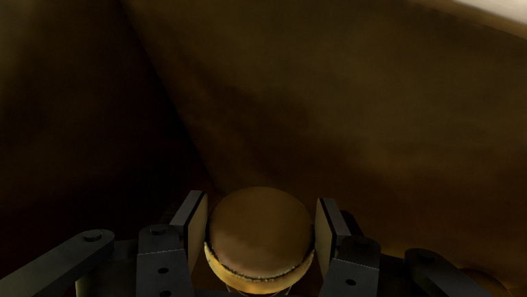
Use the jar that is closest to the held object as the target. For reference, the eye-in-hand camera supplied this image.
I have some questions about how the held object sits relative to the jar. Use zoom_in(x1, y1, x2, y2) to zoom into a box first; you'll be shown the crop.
zoom_in(170, 117, 350, 297)
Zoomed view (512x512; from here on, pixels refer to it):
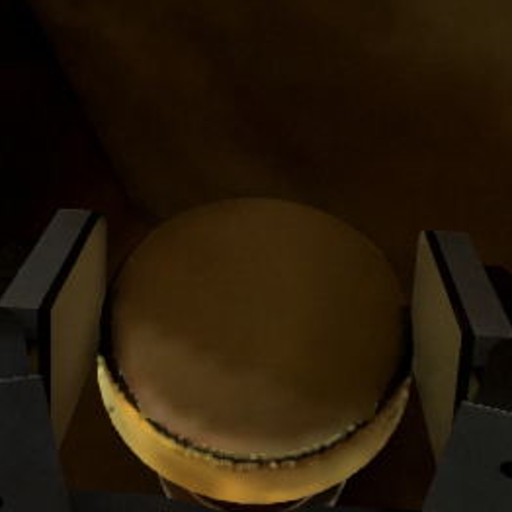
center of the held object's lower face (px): (255, 351)
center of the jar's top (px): (253, 407)
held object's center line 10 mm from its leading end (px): (257, 317)
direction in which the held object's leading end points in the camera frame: [-0.04, 0.72, 0.69]
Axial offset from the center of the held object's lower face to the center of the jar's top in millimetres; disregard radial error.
Can't tell exactly when looking along the axis: probably 60 to 85 mm. A side view would settle it.
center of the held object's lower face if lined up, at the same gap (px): (253, 310)
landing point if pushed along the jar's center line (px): (254, 438)
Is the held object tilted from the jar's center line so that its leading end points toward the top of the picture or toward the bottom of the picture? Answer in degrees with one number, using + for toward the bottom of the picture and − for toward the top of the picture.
+15
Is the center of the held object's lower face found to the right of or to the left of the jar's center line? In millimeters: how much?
0.4 mm right
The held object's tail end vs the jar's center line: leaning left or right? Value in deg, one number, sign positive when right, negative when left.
+2
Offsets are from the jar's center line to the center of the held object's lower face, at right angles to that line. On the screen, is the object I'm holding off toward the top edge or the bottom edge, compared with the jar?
bottom
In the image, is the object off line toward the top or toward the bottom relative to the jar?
Toward the bottom
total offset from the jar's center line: 6.9 mm
